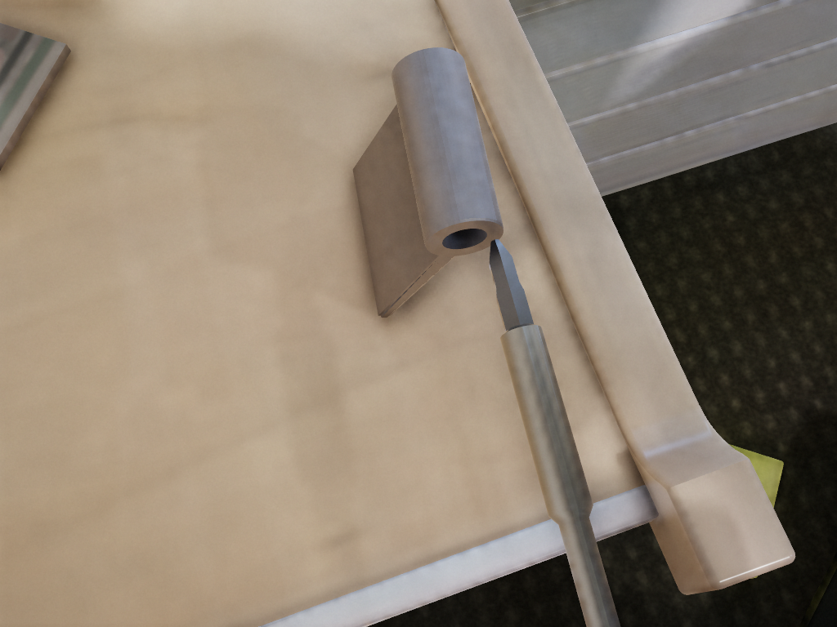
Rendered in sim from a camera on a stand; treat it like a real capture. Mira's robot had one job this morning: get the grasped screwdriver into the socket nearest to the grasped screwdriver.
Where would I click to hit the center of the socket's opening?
(464, 239)
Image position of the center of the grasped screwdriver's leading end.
(494, 241)
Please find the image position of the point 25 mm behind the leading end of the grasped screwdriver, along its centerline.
(524, 348)
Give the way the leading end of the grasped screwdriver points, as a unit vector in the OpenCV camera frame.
[-0.22, -0.91, 0.35]
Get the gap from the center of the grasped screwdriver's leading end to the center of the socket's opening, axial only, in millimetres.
2
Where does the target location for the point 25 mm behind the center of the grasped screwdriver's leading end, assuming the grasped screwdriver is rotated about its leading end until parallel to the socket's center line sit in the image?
(519, 349)
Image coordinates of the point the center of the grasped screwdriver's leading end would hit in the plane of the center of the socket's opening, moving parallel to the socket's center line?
(493, 233)
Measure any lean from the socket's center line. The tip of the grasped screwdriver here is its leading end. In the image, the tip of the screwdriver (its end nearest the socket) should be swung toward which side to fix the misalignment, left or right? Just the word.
right
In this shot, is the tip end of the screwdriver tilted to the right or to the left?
It's tilted to the left.
